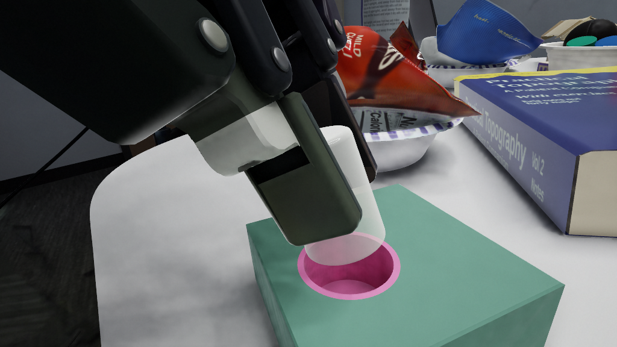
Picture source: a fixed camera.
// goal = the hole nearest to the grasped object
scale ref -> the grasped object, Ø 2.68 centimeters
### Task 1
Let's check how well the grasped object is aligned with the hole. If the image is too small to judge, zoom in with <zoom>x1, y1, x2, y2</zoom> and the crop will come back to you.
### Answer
<zoom>260, 160, 430, 330</zoom>
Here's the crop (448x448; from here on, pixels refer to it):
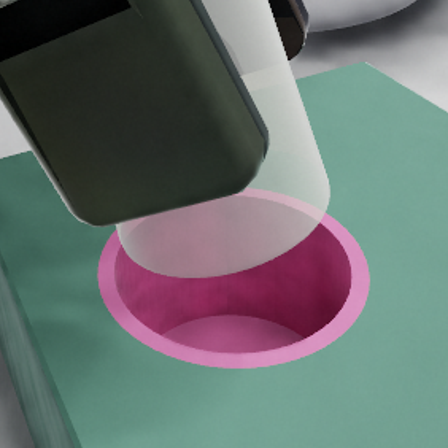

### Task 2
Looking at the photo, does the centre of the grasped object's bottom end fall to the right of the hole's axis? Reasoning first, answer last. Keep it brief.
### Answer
Lower end at (222, 207), hole at (230, 264)
Gap along the axis ≈ 5.3 mm
Pushed straight in, it lands at (223, 241)
Its miss has a component of 6.7 px to the left
Scale that way ≈ 8.06 px/mm
Offset = 6.7 / 8.06 = 0.8 mm
Final answer: no

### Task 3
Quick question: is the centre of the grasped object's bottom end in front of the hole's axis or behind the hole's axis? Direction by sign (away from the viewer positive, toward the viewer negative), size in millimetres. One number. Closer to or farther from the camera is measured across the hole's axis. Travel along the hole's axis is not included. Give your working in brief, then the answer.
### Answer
Lower end at (222, 207), hole at (230, 264)
Gap along the axis ≈ 5.3 mm
Pushed straight in, it lands at (223, 241)
Its miss has a component of 22.6 px away from the viewer
Scale that way ≈ 5.22 px/mm
Offset = 22.6 / 5.22 = 4.3 mm
Final answer: 4.3

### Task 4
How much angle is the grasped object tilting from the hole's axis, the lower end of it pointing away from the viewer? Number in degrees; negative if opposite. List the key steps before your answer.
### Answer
Lower end at (222, 207)
10 mm back along its center line: (201, 138)
If it were straight, that would be at (220, 138)
The difference has a component of 1.8 px away from the viewer
At about 4.36 px/mm, that's 1.8 / 4.36 = 0.4 mm
Its top leans asin(0.4 / 10) = 2° that way, so its lower end points toward the viewer
Final answer: -2

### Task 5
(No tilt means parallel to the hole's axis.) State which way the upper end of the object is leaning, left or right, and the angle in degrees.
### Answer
Left, 13 degrees

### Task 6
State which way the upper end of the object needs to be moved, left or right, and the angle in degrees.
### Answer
Right, 13 degrees
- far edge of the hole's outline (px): (228, 195)
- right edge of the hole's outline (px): (350, 264)
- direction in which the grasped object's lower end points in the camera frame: [0.29, 0.90, 0.33]
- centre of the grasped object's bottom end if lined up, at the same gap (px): (229, 228)
